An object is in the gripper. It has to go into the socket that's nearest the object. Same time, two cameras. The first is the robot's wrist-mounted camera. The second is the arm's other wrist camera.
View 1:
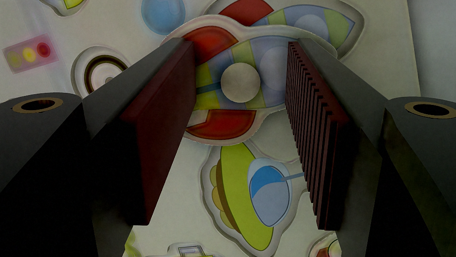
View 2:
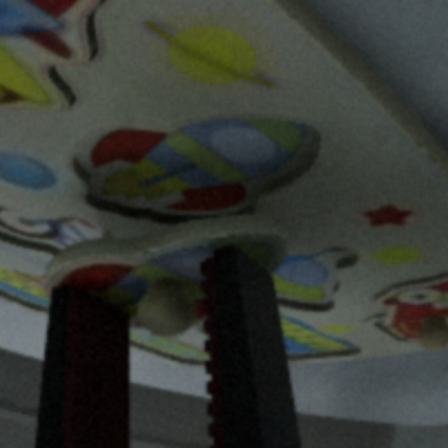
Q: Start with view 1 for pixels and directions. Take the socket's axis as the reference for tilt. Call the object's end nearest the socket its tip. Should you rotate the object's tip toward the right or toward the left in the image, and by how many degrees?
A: Toward the right, 11°
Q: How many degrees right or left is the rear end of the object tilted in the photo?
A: 11° right.
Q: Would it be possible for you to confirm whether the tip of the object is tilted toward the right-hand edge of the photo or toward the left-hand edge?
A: It is tilted toward the left-hand edge.
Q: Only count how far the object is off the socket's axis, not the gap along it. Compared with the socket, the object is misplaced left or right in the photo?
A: Left
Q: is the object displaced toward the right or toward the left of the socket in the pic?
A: toward the left
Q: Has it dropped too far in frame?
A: Yes
